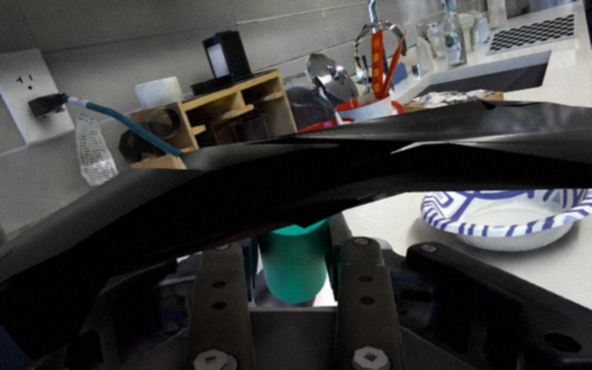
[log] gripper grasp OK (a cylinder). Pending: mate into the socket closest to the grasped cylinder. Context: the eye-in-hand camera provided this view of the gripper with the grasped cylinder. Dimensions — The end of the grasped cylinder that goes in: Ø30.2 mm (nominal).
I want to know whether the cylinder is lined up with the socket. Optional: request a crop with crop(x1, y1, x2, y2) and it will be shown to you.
crop(210, 210, 370, 370)
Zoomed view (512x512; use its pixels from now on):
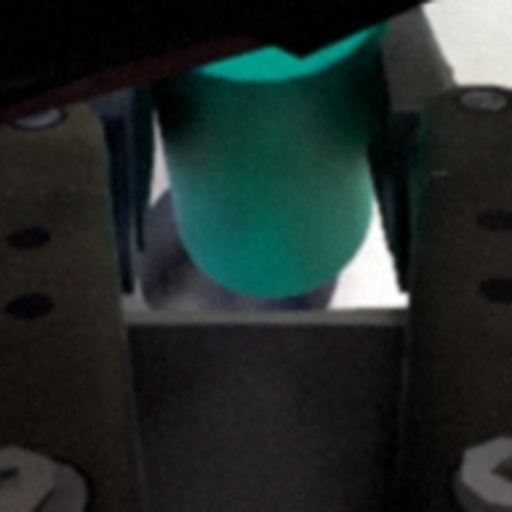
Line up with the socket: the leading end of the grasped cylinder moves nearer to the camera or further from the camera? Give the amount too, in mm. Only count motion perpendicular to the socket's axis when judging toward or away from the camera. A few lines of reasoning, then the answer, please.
Leading end at [274, 204], socket at [238, 254]
Gap along the axis ≈ 14.2 mm
Pushed straight in, it lands at [267, 242]
Its miss has a component of 16.7 px further from the camera
Scale that way ≈ 5.92 px/mm
Offset = 16.7 / 5.92 = 2.8 mm
So: 2.8 mm nearer
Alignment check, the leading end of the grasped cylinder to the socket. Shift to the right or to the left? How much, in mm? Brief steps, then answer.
Leading end at [274, 204], socket at [238, 254]
Gap along the axis ≈ 14.2 mm
Pushed straight in, it lands at [267, 242]
Its miss has a component of 27.0 px to the right
Scale that way ≈ 6.25 px/mm
Offset = 27.0 / 6.25 = 4.3 mm
So: 4.3 mm left
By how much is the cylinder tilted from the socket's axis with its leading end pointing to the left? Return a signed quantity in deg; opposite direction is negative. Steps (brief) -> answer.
Leading end at [274, 204]
30 mm back along its center line: [267, 104]
If it were straight, that would be at [292, 106]
The difference has a component of 25.1 px to the left
At about 7.5 px/mm, that's 25.1 / 7.5 = 3.3 mm
Its rear end leans asin(3.3 / 30) = 6° that way, so its leading end points to the right
So: -6
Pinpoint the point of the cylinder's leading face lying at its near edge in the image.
[260, 300]
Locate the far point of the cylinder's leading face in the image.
[287, 117]
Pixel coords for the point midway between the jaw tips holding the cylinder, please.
[265, 72]
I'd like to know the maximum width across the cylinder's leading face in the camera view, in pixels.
198
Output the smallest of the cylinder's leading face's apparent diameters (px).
180
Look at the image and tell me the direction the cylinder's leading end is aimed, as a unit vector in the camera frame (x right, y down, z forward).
[0.03, 0.62, 0.78]
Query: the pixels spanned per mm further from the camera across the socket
6.0
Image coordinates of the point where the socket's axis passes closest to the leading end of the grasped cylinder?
[243, 216]
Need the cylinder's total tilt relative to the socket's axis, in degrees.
6
